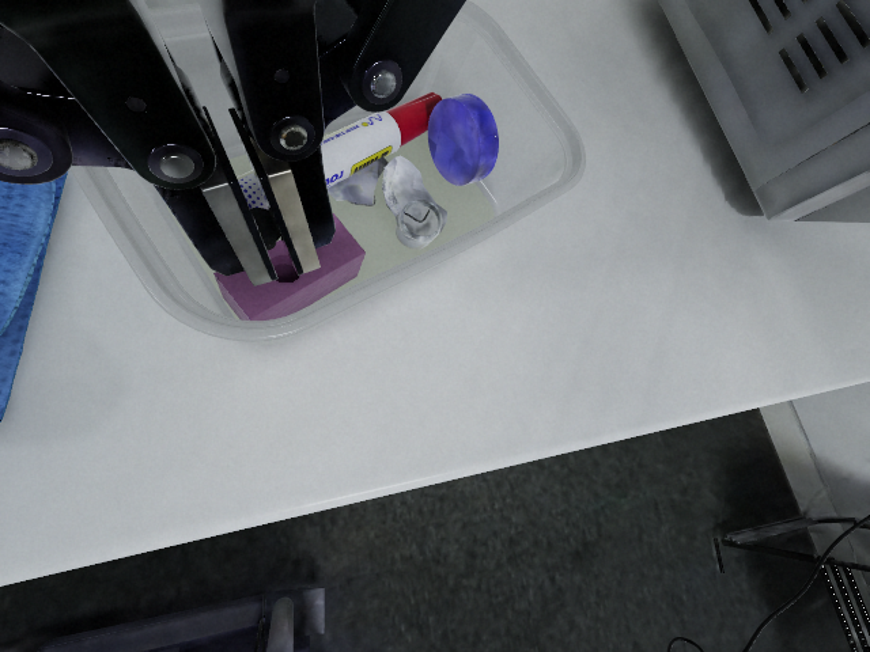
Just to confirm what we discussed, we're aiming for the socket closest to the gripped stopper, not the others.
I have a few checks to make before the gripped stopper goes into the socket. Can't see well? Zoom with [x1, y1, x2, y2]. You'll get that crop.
[200, 200, 340, 340]
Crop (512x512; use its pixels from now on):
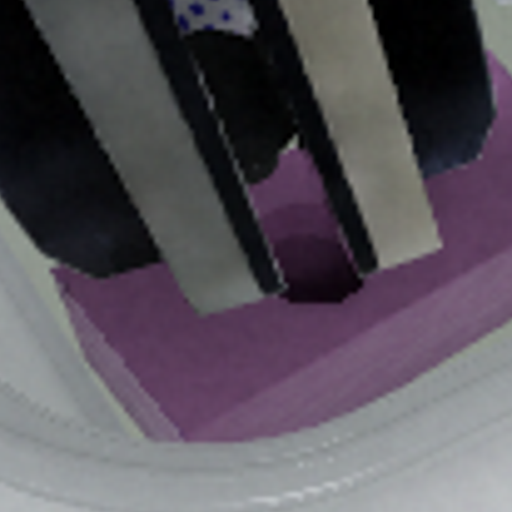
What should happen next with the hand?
Swing the gripped stopper's rear end 5 degrees to the right and 3 degrees away from the viewer, pivoting on its bottom. Move the gripped stopper 5.2 mm to the right. Then slide it straight in.
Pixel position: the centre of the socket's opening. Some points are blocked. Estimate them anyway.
x=309, y=253
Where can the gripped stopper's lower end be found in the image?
x=241, y=157
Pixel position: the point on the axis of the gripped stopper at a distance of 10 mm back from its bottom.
x=222, y=96
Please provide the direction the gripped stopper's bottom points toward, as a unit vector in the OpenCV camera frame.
[-0.26, 0.27, 0.93]
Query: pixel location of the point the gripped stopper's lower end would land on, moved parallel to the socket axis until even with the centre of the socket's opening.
x=252, y=264
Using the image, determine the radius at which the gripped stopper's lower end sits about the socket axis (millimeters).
5.3
